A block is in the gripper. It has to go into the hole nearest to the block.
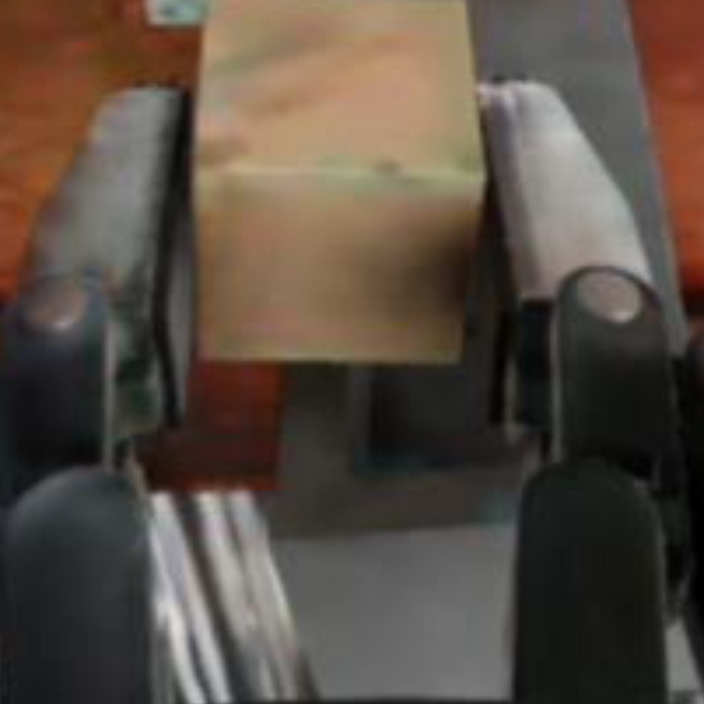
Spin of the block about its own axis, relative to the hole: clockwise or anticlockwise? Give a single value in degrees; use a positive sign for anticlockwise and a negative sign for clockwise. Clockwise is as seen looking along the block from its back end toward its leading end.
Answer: 2
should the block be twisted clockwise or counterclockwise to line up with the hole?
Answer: clockwise
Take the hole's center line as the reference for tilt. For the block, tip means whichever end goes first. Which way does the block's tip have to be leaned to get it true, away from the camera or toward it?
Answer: Toward
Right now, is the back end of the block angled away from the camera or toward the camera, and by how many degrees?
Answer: Toward the camera, 2 degrees
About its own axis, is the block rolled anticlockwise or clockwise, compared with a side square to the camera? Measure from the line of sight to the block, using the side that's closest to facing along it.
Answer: anticlockwise
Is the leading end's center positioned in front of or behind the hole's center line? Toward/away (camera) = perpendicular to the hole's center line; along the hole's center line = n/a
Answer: behind
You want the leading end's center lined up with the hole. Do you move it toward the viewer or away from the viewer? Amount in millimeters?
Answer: toward, 9.9 mm
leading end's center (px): (326, 265)
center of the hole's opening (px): (481, 354)
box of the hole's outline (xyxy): [345, 244, 631, 476]
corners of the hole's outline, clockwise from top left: (352, 268), (602, 244), (631, 454), (345, 476)
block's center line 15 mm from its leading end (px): (331, 176)
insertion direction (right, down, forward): [0.16, 0.75, 0.65]
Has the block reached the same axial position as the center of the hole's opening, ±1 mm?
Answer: no
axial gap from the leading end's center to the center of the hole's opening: 10.1 mm
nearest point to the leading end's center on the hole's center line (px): (471, 297)
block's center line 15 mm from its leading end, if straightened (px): (304, 175)
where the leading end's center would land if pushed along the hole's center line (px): (340, 320)
